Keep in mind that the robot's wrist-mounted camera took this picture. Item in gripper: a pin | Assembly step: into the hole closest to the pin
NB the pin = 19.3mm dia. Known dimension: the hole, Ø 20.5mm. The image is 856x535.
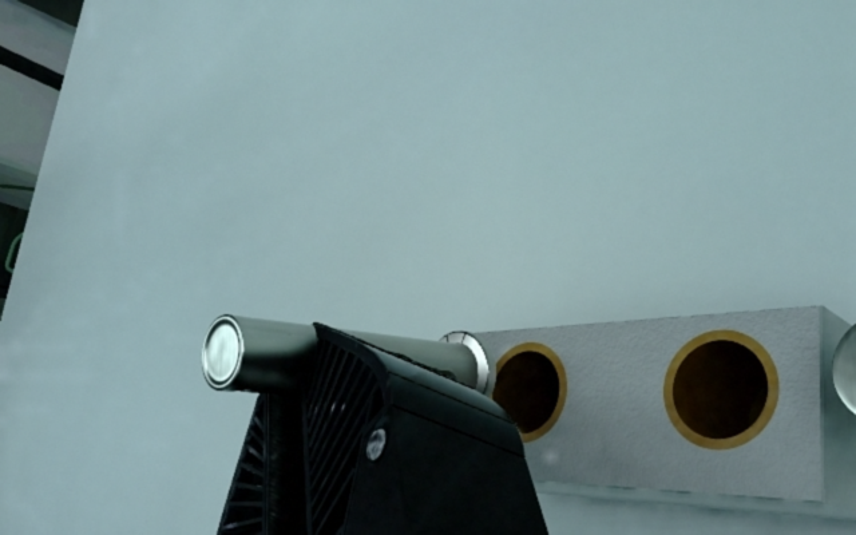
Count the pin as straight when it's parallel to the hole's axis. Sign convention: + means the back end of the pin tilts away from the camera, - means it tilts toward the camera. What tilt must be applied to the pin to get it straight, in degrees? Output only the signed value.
+1.7
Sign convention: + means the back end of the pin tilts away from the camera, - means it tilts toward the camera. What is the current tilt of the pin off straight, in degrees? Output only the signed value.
-1.7
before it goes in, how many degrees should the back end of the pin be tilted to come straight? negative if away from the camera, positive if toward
-1.7°
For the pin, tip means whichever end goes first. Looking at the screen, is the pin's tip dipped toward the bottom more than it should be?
No
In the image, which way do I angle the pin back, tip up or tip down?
Tip down
